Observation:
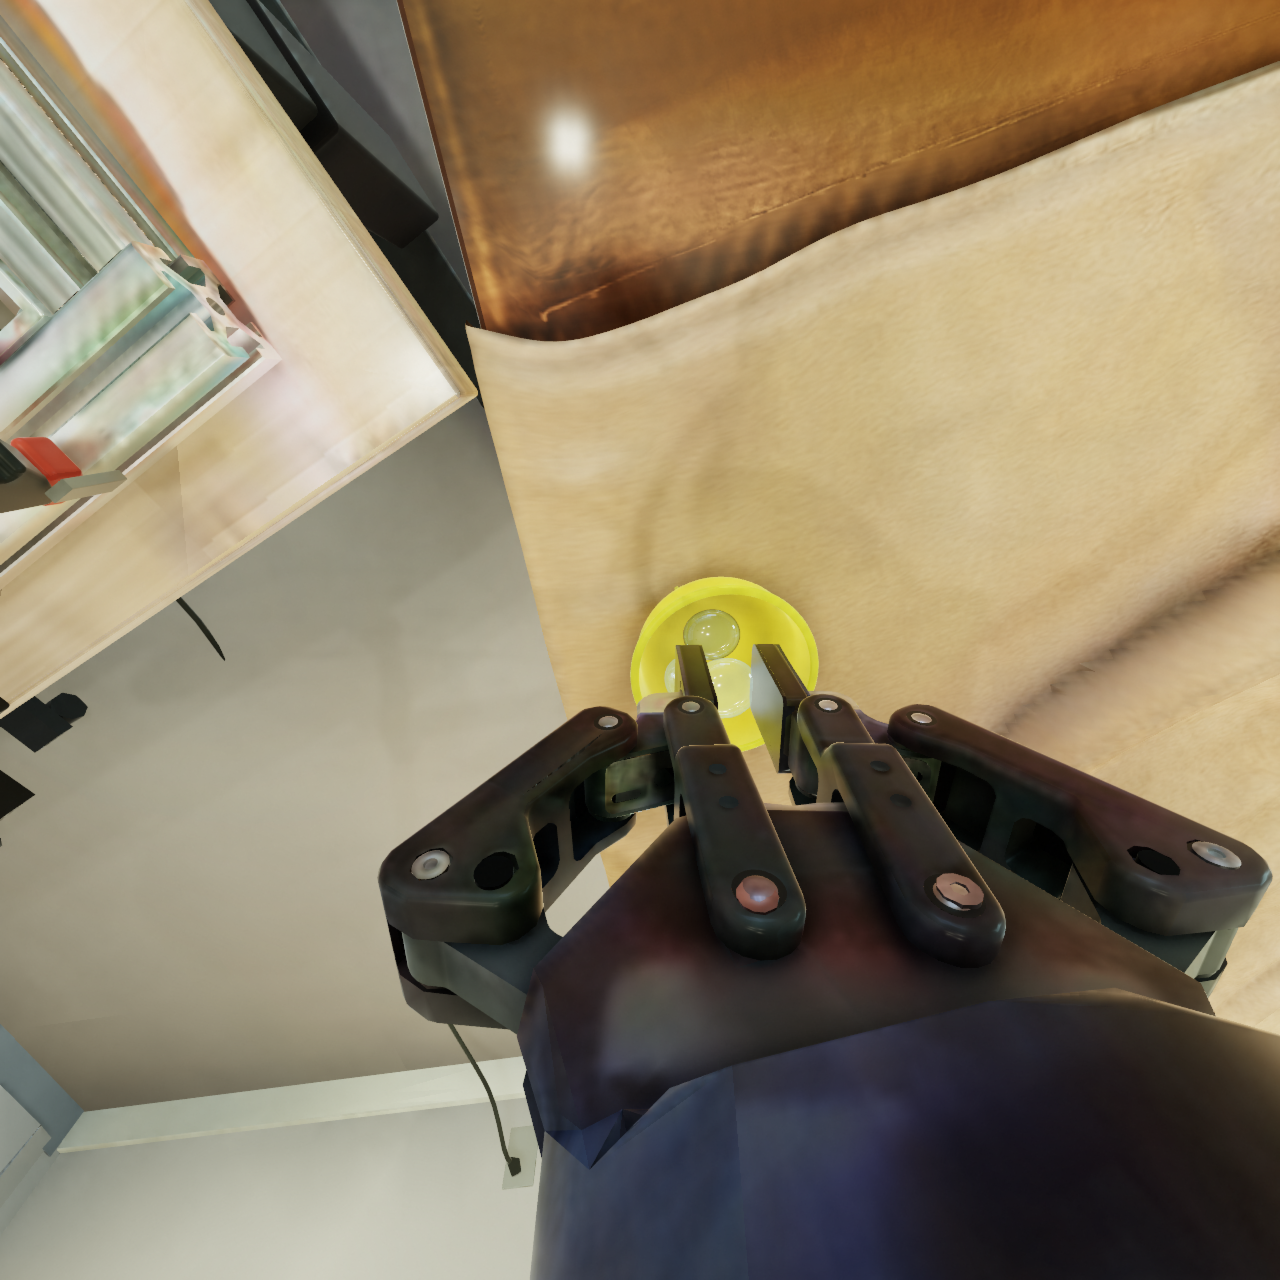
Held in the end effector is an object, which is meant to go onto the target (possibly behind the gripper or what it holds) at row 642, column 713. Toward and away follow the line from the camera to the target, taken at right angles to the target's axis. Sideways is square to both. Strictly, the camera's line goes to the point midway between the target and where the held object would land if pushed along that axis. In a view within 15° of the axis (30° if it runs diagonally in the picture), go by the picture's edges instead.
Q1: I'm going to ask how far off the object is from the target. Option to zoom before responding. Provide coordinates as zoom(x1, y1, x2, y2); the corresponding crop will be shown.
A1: zoom(650, 610, 790, 750)
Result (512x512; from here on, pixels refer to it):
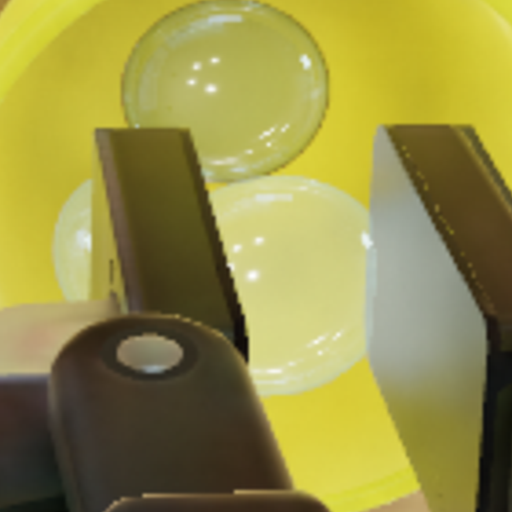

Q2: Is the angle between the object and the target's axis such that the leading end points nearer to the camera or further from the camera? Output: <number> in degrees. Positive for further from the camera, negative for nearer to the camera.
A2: 0

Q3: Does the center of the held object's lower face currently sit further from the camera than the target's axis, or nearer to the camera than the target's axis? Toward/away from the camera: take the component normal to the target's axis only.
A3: Further

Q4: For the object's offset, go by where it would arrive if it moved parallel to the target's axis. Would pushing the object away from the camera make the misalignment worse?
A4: Yes
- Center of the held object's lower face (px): [267, 272]
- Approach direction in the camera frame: [-0.03, -0.40, 0.92]
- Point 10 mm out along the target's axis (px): [250, 161]
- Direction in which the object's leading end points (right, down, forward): [-0.03, -0.40, 0.92]
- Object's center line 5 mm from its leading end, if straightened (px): [277, 300]
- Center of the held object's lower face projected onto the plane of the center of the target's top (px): [224, 148]
